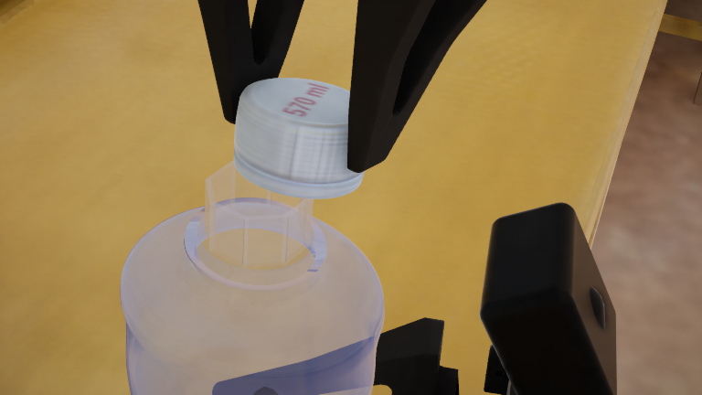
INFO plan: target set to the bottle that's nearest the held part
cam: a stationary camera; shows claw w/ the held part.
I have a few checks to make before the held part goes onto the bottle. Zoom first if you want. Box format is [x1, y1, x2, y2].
[220, 30, 500, 310]
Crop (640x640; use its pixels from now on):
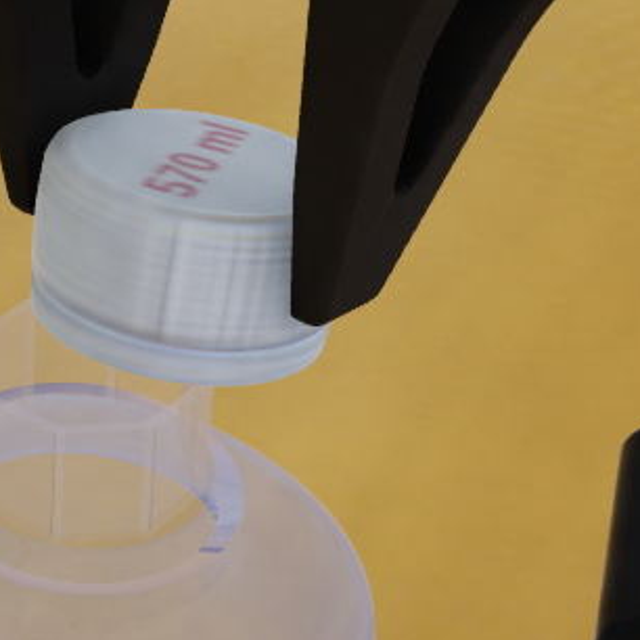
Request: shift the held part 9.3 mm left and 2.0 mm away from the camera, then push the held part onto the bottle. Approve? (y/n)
No. Swing the held part's back end 6° left and 10° towards the camera, pivoting on its bottom. Then make that move, and slide it straight on.
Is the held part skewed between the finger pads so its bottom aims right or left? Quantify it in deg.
0°
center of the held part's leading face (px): (177, 320)
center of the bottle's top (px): (88, 361)
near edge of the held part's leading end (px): (178, 385)
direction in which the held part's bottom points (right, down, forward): [-0.17, 0.89, 0.42]
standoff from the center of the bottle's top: 7.4 mm
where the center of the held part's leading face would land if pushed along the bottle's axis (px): (173, 376)
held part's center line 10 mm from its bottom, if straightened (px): (182, 241)
